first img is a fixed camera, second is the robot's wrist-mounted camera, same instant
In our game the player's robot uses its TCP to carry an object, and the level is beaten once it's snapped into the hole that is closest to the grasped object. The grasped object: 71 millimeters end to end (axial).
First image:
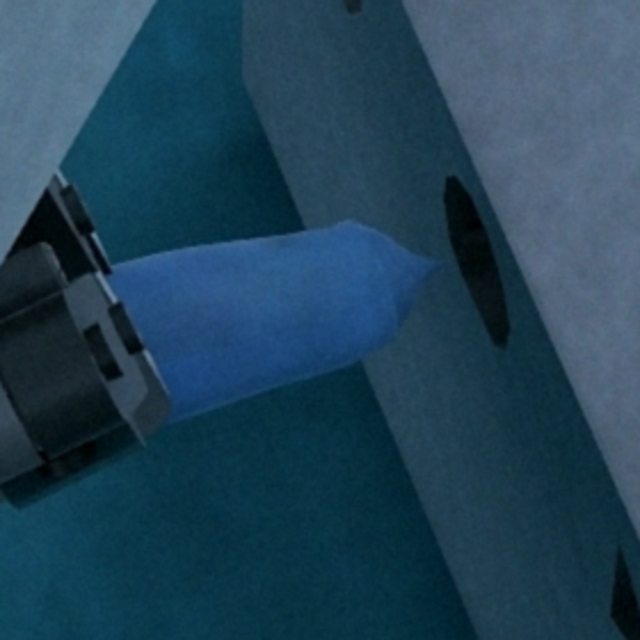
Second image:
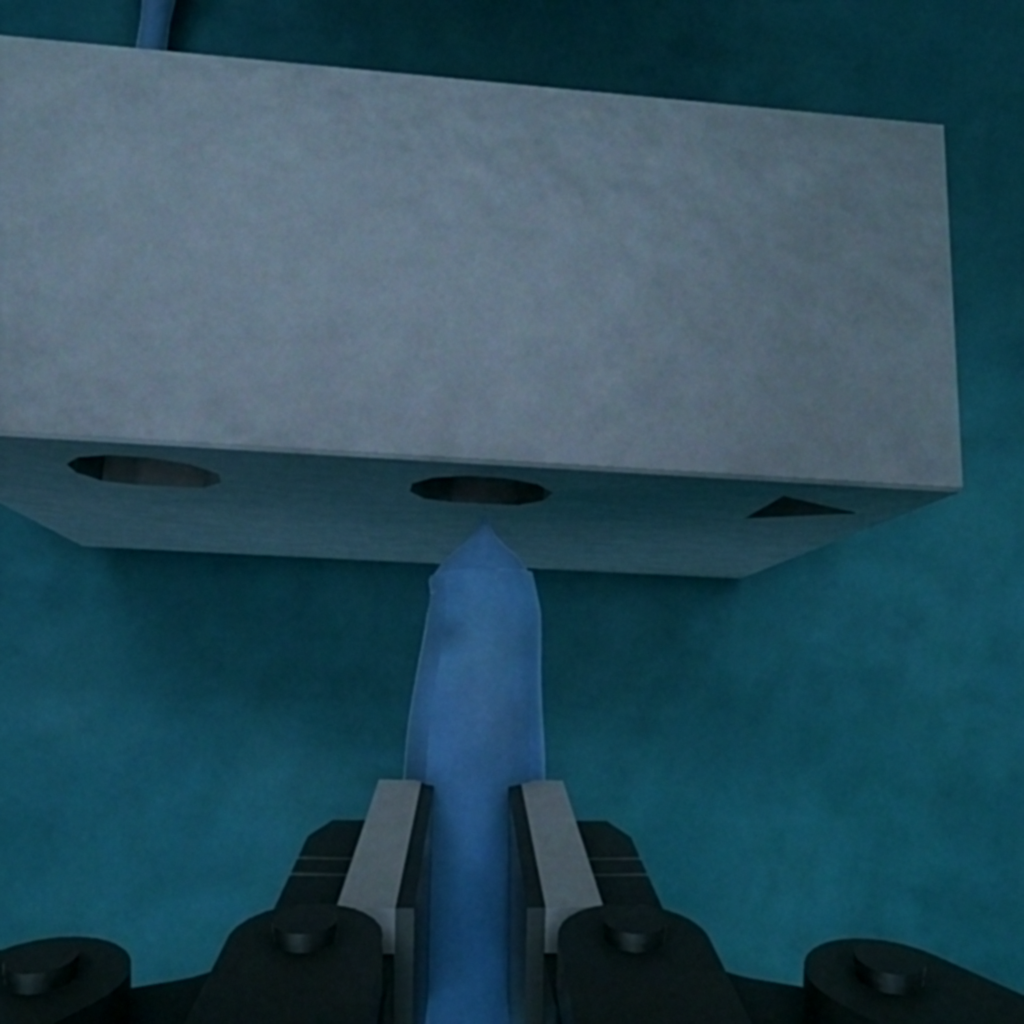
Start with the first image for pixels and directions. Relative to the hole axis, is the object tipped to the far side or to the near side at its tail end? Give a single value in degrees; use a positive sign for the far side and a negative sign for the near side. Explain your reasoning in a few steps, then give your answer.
If it were straight, the object would be seen about 78° from end-on
It's seen about 76° from end-on
Its tail end leans 78 - 76 = 2° to the near side, so its leading end points to the far side
Final answer: -2

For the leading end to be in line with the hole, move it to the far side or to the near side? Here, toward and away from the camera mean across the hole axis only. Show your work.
The first image: leading end at (447, 262), hole at (476, 263)
The second image: leading end at (484, 513), hole at (480, 492)
Let g be the gap along the axis, d the offset away from the first image's camera, and s the offset downward in the first image
s ≈ -1.0 mm
In the first image it looks 2.8 mm out along the axis: 0.98 g + 0.21 d = 2.8
In the second image it looks 0.6 mm across the axis (right is positive): -0.55 d + 0.84 s = 0.6
Solving: g = 3.4 mm, d = -2.6 mm
Final answer: far side

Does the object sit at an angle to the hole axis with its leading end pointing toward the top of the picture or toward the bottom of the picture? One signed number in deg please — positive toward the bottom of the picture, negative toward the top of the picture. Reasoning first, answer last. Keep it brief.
Leading end at (447, 262)
30 mm back along its center line: (168, 336)
If it were straight, that would be at (169, 346)
The difference has a component of 9.2 px toward the top of the picture
At about 9.91 px/mm, that's 9.2 / 9.91 = 0.9 mm
Its tail end leans asin(0.9 / 30) = 2° that way, so its leading end points toward the bottom of the picture
Final answer: 2

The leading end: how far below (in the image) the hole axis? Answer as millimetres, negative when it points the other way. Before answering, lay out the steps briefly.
Leading end at (447, 262), hole at (476, 263)
Gap along the axis ≈ 3.5 mm
Pushed straight in, it lands at (479, 252)
Its miss has a component of 9.7 px toward the top of the picture
Scale that way ≈ 9.76 px/mm
Offset = 9.7 / 9.76 = 1.0 mm
Final answer: -1.0
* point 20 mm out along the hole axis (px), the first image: (293, 319)
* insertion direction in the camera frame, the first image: [0.94, -0.28, 0.21]
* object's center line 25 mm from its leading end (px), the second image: (476, 707)
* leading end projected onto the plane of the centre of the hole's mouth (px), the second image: (486, 487)
